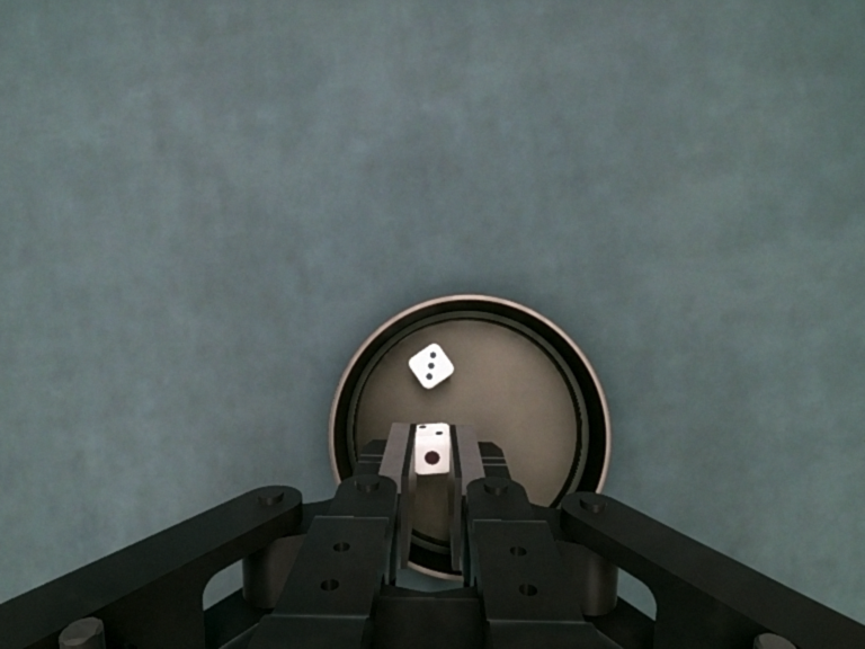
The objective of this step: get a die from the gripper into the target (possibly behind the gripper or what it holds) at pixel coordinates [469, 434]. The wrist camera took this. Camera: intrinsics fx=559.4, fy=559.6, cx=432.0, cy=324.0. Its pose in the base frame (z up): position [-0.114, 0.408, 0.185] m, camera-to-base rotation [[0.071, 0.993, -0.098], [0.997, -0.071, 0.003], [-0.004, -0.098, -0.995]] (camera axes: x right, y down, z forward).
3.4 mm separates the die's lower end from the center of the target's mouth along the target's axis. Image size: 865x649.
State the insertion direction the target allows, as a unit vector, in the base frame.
[0.00, 0.00, -1.00]
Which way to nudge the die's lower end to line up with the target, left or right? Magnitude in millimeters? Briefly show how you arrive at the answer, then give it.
Leading end at (432, 439), target at (469, 434)
Gap along the axis ≈ 3.4 mm
Pushed straight in, it lands at (432, 437)
Its miss has a component of 37.0 px left
Scale that way ≈ 3.42 px/mm
Offset = 37.0 / 3.42 = 10.8 mm
Answer: 10.8 mm right
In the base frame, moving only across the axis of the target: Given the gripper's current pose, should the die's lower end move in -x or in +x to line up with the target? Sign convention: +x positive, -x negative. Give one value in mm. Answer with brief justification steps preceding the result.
Move right ≈ 10.8 mm, along [0.07, 1.00, 0.00]
Move down in the image ≈ -1.0 mm, along [1.00, -0.07, 0.00]
x: 10.8 × 0.07 + -1.0 × 1.0 = -0.2 mm
Answer: -0.2
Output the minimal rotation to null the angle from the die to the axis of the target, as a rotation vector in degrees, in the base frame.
[-2, -20, 0]
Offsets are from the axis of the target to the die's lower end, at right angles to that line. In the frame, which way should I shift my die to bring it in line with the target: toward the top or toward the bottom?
top
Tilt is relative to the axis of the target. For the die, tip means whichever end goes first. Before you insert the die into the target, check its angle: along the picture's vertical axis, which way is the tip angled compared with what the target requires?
Up
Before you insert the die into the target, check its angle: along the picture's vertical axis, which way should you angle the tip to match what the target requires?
Down
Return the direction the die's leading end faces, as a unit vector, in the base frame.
[-0.35, 0.03, -0.94]
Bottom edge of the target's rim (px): (470, 576)
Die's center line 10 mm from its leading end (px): (432, 456)
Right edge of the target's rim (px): (606, 434)
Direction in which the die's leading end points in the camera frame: [0.01, -0.25, 0.97]
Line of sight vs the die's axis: 26°
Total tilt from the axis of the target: 20°
